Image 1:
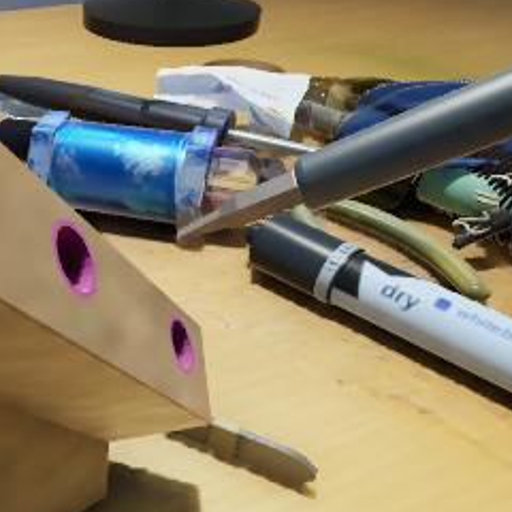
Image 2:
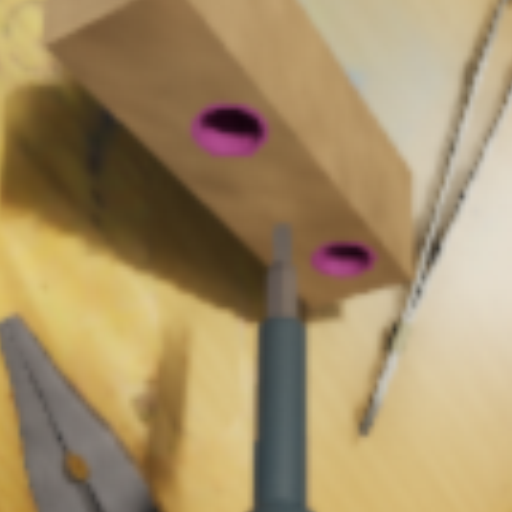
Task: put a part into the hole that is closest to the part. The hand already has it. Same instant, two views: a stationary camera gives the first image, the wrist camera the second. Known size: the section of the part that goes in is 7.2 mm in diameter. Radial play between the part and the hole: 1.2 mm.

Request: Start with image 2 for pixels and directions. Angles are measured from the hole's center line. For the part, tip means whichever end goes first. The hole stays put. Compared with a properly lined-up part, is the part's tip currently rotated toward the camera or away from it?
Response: The tip is rotated 2° away from the camera.
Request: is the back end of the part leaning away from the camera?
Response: no
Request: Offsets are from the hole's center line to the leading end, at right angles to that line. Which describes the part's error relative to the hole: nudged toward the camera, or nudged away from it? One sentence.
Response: It's nudged away from the camera.
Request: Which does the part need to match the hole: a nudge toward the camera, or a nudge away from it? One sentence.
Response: It needs a nudge toward the camera.
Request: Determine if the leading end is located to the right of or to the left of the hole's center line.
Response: Right
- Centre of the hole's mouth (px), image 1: (75, 258)
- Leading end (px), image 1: (177, 235)
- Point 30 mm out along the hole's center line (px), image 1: (298, 178)
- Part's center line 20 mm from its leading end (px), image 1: (321, 178)
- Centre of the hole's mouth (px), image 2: (229, 131)
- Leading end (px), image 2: (282, 224)
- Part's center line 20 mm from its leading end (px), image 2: (281, 343)
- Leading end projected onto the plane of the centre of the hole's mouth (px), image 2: (285, 158)
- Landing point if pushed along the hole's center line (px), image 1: (106, 260)
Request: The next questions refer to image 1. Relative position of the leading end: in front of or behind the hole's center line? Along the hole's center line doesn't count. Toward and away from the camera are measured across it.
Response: Behind
